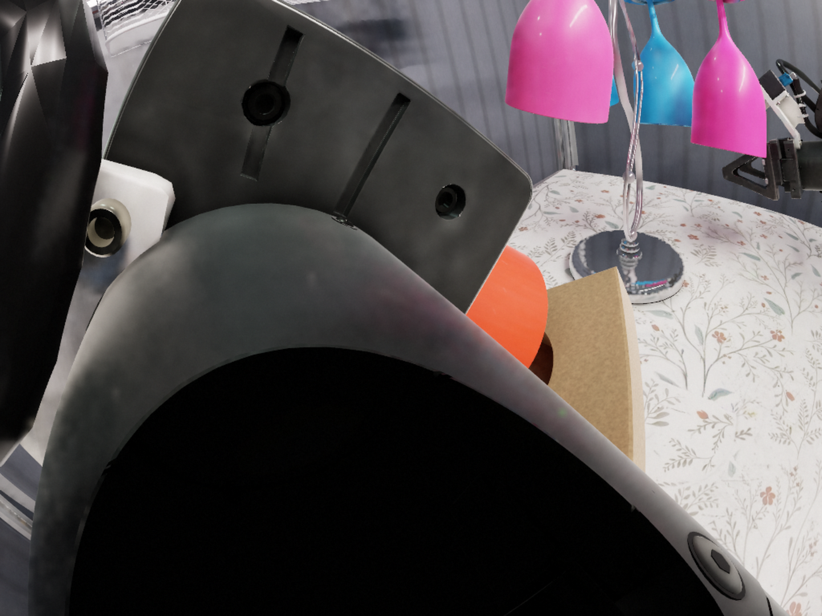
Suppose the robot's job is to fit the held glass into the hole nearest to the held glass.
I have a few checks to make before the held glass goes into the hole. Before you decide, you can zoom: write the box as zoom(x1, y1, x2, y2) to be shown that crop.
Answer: zoom(340, 220, 640, 520)
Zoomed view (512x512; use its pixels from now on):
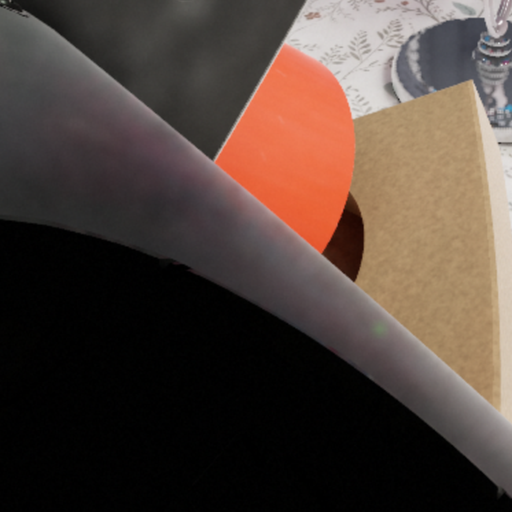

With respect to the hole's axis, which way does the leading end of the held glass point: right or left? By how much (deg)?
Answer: 22 deg right

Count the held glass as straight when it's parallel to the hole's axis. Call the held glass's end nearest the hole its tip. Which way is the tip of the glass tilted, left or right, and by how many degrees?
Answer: Right, 22 degrees

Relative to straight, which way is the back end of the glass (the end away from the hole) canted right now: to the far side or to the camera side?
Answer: Camera side

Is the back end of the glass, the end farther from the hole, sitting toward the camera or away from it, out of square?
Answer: Toward the camera

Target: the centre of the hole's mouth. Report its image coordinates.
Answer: (243, 269)

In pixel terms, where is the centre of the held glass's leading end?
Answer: (246, 179)

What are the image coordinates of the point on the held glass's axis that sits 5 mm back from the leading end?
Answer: (233, 175)

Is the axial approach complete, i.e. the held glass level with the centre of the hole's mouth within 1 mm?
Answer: no

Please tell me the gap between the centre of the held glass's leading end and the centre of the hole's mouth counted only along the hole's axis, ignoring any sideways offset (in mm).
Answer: 26.6

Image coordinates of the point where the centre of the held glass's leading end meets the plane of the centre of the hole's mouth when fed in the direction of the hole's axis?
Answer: (288, 231)
